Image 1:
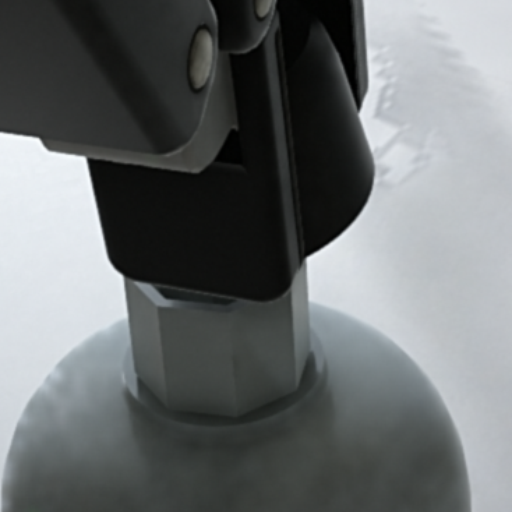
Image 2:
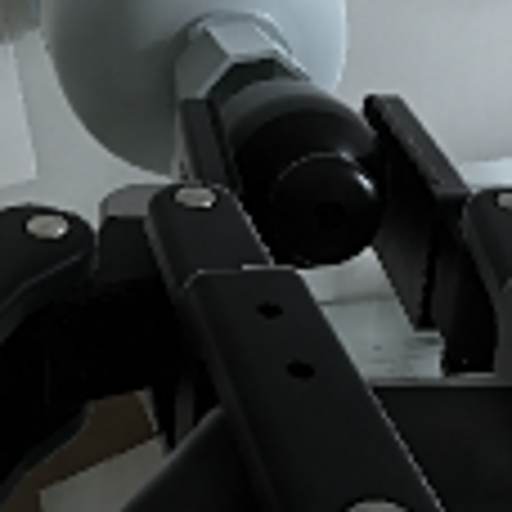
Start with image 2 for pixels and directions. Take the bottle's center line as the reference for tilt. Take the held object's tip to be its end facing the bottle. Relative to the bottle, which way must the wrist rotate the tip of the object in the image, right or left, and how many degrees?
Left, 8 degrees

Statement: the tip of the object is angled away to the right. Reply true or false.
true

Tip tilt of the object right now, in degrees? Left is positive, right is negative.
-8°

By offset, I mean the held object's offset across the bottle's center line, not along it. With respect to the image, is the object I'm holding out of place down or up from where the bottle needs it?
down

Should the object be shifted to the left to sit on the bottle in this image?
Yes

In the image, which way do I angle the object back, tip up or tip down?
Tip up

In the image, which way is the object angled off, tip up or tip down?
Tip down

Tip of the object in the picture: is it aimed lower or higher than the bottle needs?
lower
